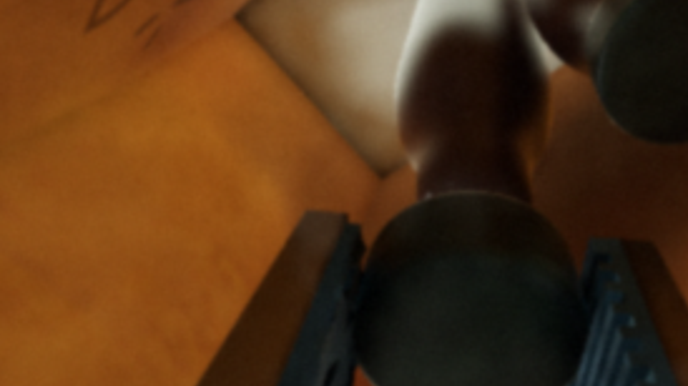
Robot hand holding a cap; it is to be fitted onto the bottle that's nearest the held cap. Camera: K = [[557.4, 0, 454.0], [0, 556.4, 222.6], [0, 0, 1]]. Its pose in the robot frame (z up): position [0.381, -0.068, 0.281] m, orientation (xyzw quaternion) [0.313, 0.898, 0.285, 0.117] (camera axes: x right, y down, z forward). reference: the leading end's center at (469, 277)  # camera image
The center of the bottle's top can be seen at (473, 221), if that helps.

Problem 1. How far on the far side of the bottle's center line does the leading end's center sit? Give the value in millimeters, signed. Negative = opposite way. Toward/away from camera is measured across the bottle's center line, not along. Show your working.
Leading end at (469, 277), bottle at (473, 221)
Gap along the axis ≈ 33.9 mm
Pushed straight on, it lands at (471, 165)
Its miss has a component of 55.9 px towards the camera
Scale that way ≈ 4.01 px/mm
Offset = 55.9 / 4.01 = 13.9 mm
=> -13.9
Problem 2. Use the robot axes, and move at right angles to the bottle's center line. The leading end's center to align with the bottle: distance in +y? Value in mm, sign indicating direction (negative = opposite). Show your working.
Move right ≈ 0.6 mm, along [-0.78, 0.62, 0.00]
Move away from the camera ≈ 13.9 mm, along [0.62, 0.78, 0.00]
y: 0.6 × 0.62 + 13.9 × 0.78 = 11.2 mm
=> 11.2
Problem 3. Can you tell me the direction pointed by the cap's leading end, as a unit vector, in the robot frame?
[0.03, 0.01, -1.00]
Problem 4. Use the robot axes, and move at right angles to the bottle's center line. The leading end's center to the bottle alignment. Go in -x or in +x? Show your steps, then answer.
Move right ≈ 0.6 mm, along [-0.78, 0.62, 0.00]
Move away from the camera ≈ 13.9 mm, along [0.62, 0.78, 0.00]
x: 0.6 × -0.78 + 13.9 × 0.62 = 8.2 mm
=> +x
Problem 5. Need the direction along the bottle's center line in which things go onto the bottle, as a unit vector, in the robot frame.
[0.00, 0.00, -1.00]
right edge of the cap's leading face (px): (573, 277)
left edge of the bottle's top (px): (424, 221)
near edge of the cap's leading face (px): (470, 188)
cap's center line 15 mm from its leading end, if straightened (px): (468, 353)
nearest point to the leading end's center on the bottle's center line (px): (472, 339)
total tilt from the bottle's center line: 2 deg
